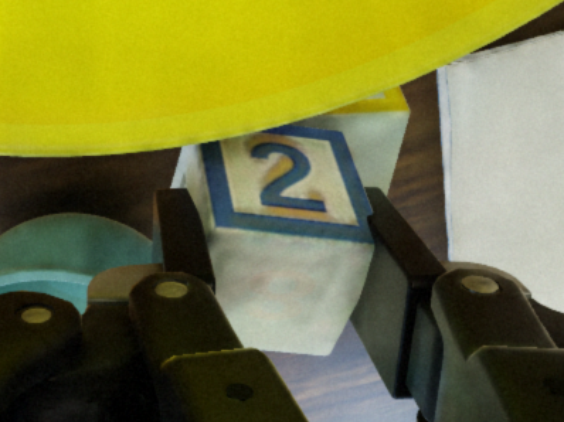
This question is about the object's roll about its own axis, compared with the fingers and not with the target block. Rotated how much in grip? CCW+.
-9°
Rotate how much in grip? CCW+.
+9°
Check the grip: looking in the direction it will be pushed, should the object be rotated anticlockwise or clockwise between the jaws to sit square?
It should be rotated anticlockwise between the jaws.
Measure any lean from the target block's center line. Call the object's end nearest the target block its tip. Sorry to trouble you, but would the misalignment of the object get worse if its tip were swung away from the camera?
Yes
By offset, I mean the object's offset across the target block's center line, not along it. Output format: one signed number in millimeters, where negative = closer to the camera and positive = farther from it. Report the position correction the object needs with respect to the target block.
5.5
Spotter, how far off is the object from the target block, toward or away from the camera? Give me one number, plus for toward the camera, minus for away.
+5.5 mm
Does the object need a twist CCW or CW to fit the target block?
It needs an 11° twist CCW.
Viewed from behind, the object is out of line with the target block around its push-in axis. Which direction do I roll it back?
Counterclockwise
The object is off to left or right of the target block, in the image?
Left
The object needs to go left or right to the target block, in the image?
Right
